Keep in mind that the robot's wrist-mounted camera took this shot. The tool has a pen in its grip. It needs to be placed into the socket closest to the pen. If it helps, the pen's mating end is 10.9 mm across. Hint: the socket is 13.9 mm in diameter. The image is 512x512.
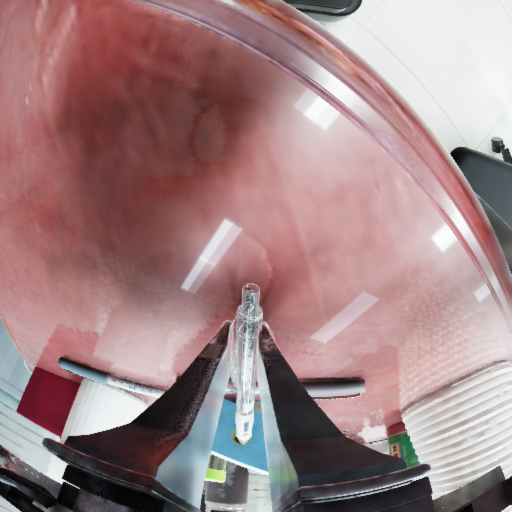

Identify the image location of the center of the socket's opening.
[241, 435]

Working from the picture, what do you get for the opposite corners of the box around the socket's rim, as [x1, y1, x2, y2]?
[232, 427, 250, 443]

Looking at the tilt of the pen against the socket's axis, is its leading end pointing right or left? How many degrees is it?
Right, 1°

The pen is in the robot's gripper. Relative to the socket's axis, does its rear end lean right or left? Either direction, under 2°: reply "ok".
ok

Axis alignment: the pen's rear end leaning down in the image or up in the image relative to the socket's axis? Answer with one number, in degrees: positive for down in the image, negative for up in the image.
-13

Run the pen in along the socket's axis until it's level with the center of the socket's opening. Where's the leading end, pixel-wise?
[243, 444]

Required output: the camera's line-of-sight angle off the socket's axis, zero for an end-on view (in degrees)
10°

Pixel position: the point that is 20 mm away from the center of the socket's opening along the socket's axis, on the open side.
[241, 431]

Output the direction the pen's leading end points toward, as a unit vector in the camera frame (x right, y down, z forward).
[-0.05, 0.90, 0.44]

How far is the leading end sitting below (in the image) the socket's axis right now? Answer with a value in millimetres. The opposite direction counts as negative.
7

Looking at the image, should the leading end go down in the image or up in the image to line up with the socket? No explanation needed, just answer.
Up

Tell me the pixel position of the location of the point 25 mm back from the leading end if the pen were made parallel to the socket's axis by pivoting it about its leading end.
[244, 438]

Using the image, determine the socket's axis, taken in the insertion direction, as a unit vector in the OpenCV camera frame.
[-0.06, 0.77, 0.64]

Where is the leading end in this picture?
[243, 442]

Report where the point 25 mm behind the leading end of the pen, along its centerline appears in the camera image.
[243, 430]

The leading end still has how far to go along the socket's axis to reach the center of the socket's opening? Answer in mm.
Unclear from nearly end-on: about 0 to 21 mm. A side view would help.
